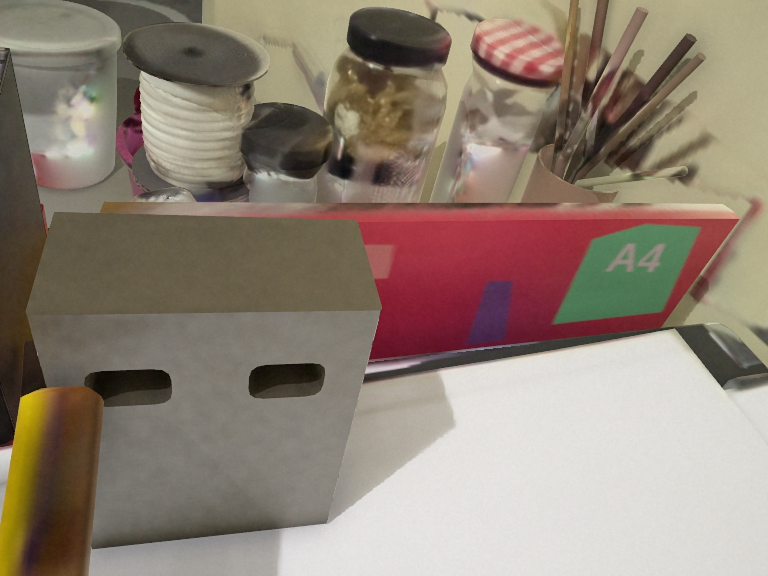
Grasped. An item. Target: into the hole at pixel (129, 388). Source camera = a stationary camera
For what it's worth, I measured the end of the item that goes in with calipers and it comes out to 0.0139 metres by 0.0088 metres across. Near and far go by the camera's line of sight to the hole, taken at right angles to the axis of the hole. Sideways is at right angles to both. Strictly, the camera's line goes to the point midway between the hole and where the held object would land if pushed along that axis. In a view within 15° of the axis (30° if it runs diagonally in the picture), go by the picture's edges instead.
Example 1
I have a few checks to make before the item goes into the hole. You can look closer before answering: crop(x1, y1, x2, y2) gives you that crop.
crop(0, 226, 350, 576)
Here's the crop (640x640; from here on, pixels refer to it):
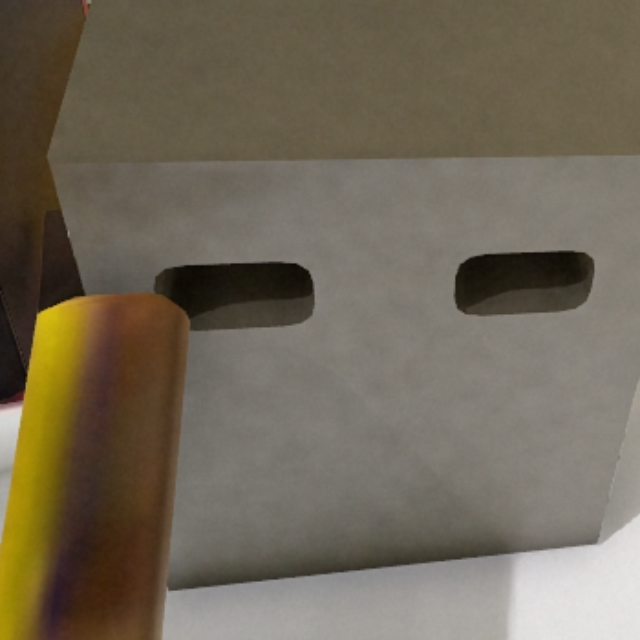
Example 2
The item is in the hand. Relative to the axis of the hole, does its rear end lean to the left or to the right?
right
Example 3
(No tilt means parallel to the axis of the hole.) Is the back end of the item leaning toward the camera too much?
No
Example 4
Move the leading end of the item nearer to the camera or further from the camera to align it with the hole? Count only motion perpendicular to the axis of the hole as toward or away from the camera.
further
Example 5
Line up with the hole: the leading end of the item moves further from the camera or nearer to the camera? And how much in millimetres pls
6.3 mm further
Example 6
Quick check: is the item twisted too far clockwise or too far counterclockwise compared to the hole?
counterclockwise
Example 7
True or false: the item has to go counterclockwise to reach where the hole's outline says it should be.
False.
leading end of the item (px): (118, 302)
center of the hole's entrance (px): (236, 297)
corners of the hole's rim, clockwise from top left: (148, 266), (312, 260), (316, 324), (163, 332)
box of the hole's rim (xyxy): [148, 260, 316, 332]
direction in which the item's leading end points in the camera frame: [-0.14, -0.86, 0.49]
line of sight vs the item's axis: 68°
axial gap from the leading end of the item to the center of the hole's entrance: 6.7 mm
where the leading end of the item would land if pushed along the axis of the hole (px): (128, 253)
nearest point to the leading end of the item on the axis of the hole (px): (231, 344)
